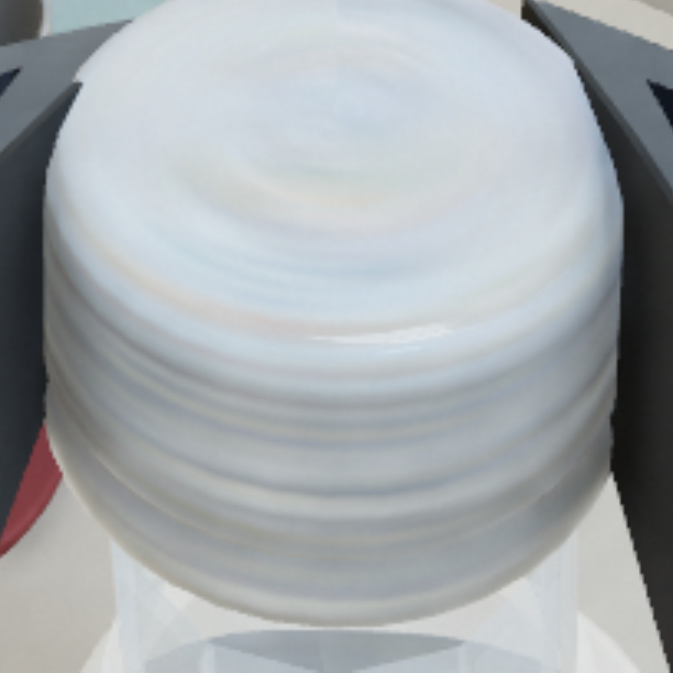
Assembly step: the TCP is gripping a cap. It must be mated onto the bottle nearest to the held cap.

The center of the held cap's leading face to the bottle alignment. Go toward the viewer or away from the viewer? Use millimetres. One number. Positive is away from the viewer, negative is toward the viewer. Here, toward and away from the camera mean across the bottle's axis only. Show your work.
Leading end at (330, 357), bottle at (337, 471)
Gap along the axis ≈ 11.8 mm
Pushed straight on, it lands at (337, 492)
Its miss has a component of 21.3 px toward the viewer
Scale that way ≈ 11.02 px/mm
Offset = 21.3 / 11.02 = 1.9 mm
Final answer: 1.9
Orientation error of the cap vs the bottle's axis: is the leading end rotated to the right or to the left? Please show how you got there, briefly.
Leading end at (330, 357)
20 mm back along its center line: (334, 125)
If it were straight, that would be at (318, 111)
The difference has a component of 15.4 px to the right
At about 14.8 px/mm, that's 15.4 / 14.8 = 1.0 mm
Its top leans asin(1.0 / 20) = 3° that way, so its leading end points to the left
Final answer: left
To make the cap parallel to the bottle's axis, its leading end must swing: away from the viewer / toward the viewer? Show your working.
Leading end at (330, 357)
20 mm back along its center line: (334, 125)
If it were straight, that would be at (318, 111)
The difference has a component of 13.8 px toward the viewer
At about 8.59 px/mm, that's 13.8 / 8.59 = 1.6 mm
Its top leans asin(1.6 / 20) = 5° that way, so its leading end points away from the viewer
Final answer: toward
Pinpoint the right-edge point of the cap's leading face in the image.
(617, 356)
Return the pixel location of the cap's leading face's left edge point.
(42, 358)
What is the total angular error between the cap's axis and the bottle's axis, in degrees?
5
